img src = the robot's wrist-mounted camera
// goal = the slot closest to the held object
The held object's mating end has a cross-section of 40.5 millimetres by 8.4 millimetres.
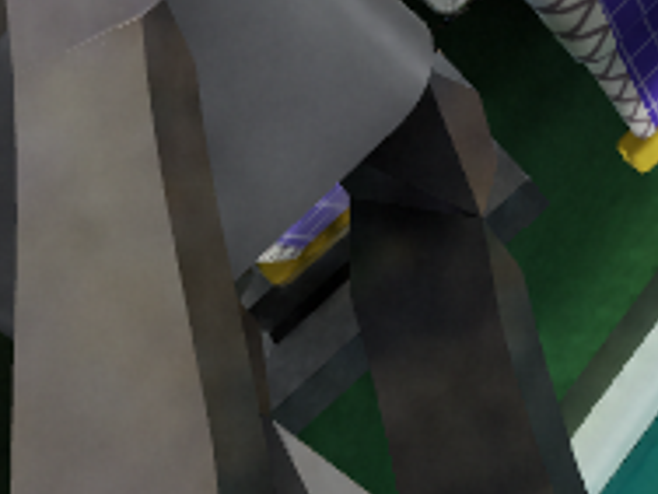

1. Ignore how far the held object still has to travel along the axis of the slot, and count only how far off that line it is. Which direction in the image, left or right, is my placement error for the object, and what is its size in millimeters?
Right, 9 mm
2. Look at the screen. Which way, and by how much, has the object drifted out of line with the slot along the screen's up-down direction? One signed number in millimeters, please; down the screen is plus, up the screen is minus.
-10 mm
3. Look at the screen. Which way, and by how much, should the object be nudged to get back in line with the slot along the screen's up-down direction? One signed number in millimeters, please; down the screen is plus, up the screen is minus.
+10 mm
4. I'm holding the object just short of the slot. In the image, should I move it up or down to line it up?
down
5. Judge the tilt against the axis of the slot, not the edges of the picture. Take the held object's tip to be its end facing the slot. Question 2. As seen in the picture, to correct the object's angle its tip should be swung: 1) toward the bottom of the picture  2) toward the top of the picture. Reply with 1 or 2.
1
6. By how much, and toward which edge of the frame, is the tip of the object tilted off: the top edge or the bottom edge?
7° toward the top edge
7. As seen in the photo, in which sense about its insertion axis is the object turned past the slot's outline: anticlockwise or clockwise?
clockwise
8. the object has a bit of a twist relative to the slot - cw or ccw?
cw
